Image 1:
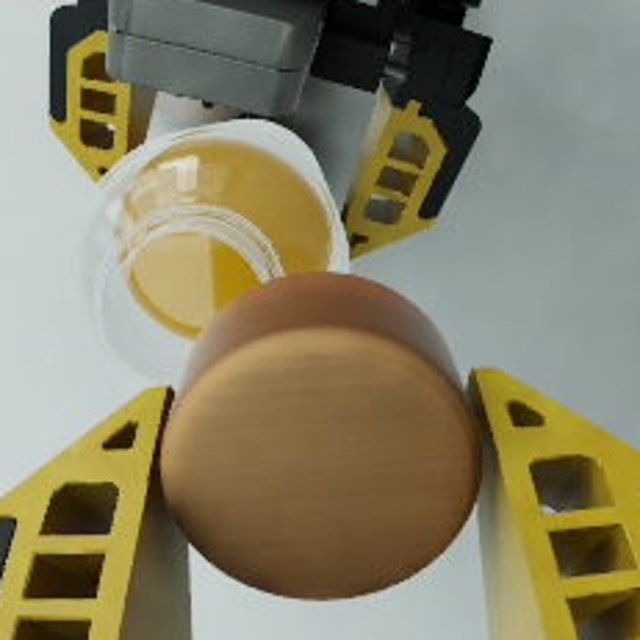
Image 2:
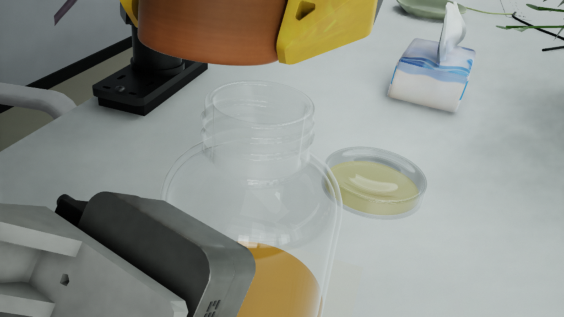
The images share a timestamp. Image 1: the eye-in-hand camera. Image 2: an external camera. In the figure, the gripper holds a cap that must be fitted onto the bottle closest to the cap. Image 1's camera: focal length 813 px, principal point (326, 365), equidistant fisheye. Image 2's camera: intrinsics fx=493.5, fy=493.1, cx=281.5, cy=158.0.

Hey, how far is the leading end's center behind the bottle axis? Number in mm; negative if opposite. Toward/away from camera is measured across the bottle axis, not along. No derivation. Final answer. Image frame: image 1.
+9

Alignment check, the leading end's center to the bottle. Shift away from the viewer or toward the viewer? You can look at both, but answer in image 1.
toward

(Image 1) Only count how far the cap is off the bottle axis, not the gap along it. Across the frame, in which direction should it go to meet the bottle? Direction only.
left

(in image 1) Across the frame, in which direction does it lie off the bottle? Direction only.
right

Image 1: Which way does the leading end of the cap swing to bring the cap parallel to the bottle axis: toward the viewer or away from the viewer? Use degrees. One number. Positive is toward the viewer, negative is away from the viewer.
-8

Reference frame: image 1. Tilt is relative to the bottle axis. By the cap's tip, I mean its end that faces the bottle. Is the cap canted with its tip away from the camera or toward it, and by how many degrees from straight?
Tip toward the camera, 8°

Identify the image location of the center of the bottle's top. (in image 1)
(185, 314)

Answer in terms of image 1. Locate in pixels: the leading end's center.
(319, 400)

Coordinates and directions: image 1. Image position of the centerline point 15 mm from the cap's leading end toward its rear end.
(321, 444)

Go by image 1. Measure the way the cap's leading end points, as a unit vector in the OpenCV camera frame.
[-0.02, -0.44, 0.90]

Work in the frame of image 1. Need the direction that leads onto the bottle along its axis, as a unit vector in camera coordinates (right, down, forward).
[-0.04, -0.31, 0.95]

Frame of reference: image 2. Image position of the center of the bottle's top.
(260, 100)

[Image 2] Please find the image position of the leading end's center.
(211, 47)

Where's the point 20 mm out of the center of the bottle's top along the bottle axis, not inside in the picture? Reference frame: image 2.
(265, 39)

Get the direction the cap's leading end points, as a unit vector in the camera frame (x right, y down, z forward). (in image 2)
[-0.16, 0.90, 0.40]

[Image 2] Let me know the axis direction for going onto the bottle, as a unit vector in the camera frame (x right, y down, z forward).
[-0.10, 0.85, 0.51]

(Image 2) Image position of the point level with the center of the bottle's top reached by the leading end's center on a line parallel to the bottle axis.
(210, 71)

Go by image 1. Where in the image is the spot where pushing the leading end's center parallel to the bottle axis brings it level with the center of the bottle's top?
(318, 384)
